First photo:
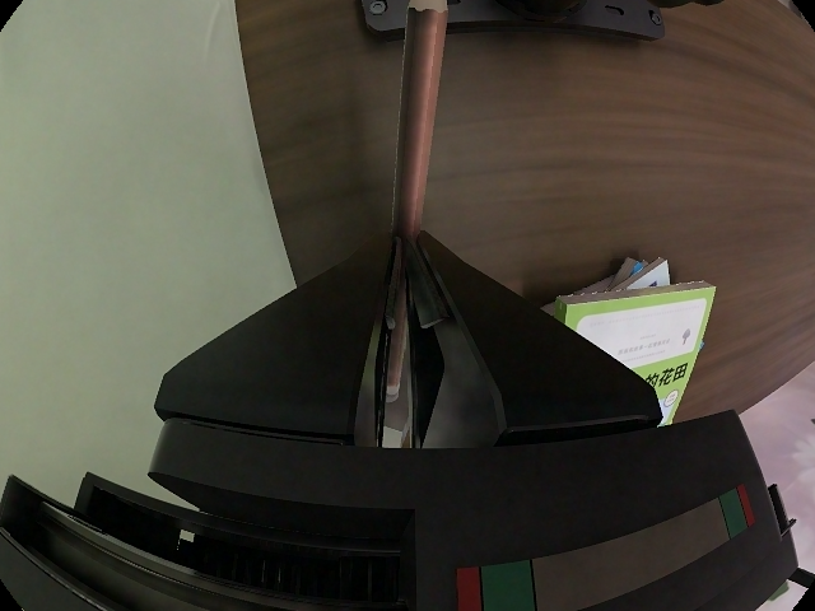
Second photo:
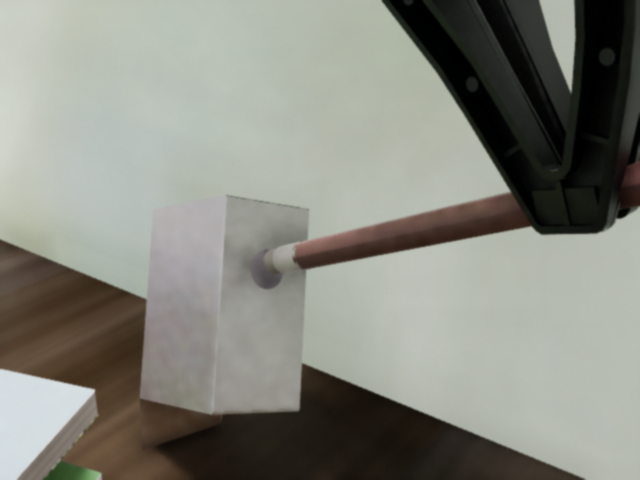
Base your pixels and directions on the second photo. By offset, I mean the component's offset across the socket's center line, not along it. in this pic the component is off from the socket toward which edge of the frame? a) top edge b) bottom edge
a
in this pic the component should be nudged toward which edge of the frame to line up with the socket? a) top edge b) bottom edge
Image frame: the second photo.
b
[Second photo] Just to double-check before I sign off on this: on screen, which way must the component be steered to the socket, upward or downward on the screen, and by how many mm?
Downward, 1.9 mm
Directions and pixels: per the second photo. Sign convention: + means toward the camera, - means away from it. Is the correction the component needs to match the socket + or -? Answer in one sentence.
The correction is -.
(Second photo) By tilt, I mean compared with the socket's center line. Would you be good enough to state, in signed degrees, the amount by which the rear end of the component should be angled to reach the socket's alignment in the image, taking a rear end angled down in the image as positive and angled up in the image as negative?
+5°
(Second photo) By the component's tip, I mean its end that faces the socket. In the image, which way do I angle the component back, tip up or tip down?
Tip up
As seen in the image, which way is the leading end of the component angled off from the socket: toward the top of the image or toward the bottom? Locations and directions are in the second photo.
bottom
